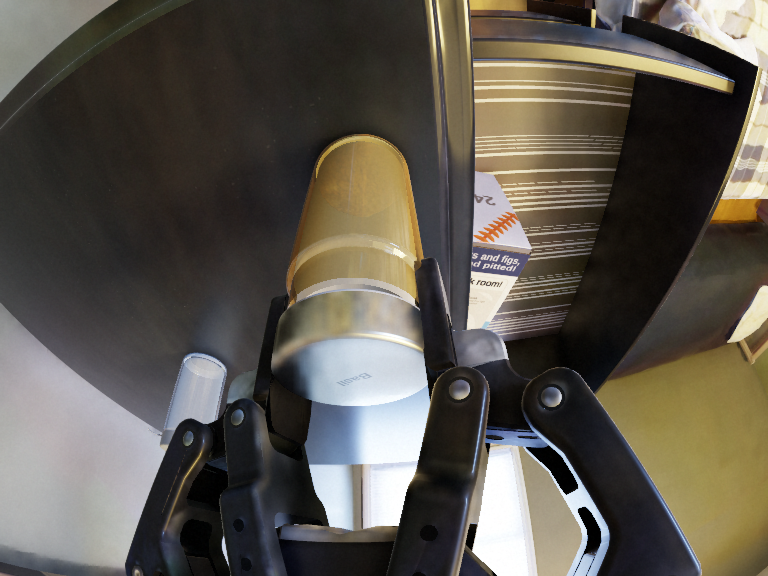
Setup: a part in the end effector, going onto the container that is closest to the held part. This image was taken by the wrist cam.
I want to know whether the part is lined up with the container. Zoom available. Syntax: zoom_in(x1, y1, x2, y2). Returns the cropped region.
zoom_in(240, 160, 510, 430)
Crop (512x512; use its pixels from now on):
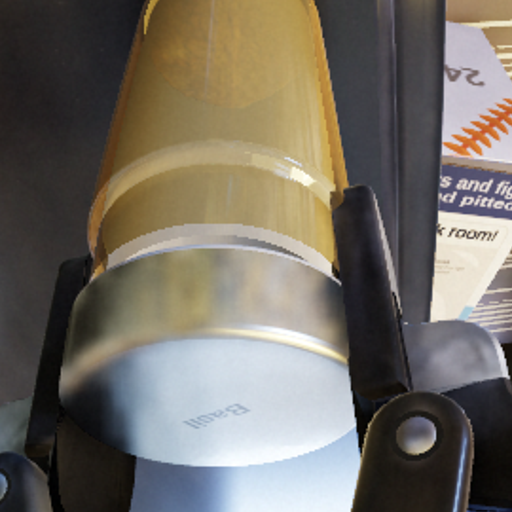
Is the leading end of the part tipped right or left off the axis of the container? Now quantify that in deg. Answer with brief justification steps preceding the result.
Leading end at [215, 336]
10 mm back along its center line: [216, 395]
If it were straight, that would be at [214, 394]
The difference has a component of 1.7 px right
At about 7.02 px/mm, that's 1.7 / 7.02 = 0.2 mm
Its rear end leans asin(0.2 / 10) = 1° that way, so its leading end points left
So: 1° left
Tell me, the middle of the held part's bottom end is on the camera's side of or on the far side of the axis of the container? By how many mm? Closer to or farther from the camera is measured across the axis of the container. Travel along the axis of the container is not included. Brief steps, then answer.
Leading end at [215, 336], container at [219, 256]
Gap along the axis ≈ 12.7 mm
Pushed straight on, it lands at [217, 271]
Its miss has a component of 14.9 px away from the camera
Scale that way ≈ 4.02 px/mm
Offset = 14.9 / 4.02 = 3.7 mm
So: 3.7 mm to the far side
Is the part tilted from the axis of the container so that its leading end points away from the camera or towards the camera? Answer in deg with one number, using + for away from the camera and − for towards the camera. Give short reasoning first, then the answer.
Leading end at [215, 336]
10 mm back along its center line: [216, 395]
If it were straight, that would be at [214, 394]
The difference has a component of 1.3 px away from the camera
At about 3.35 px/mm, that's 1.3 / 3.35 = 0.4 mm
Its rear end leans asin(0.4 / 10) = 2° that way, so its leading end points towards the camera
So: -2
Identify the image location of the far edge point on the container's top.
[217, 331]
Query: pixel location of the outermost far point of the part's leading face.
[214, 400]
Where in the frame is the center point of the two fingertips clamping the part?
[226, 246]
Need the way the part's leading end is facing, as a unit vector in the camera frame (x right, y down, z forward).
[-0.05, -0.77, 0.64]
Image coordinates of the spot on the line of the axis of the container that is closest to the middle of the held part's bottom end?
[217, 322]
